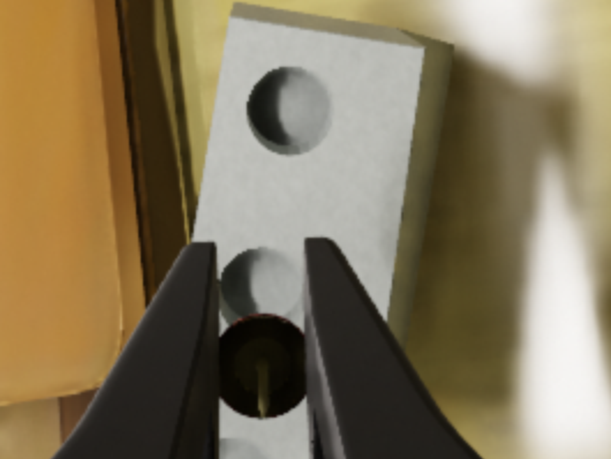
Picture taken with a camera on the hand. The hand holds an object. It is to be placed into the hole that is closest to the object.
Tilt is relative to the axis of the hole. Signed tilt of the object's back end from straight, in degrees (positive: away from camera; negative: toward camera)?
+7.6°
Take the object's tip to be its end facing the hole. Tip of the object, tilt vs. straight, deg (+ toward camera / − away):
7.6°
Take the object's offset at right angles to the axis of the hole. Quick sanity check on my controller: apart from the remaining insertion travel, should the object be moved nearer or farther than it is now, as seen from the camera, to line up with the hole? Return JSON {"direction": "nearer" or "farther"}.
{"direction": "farther"}
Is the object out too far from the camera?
No
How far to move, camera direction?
5.8 mm away from the camera.
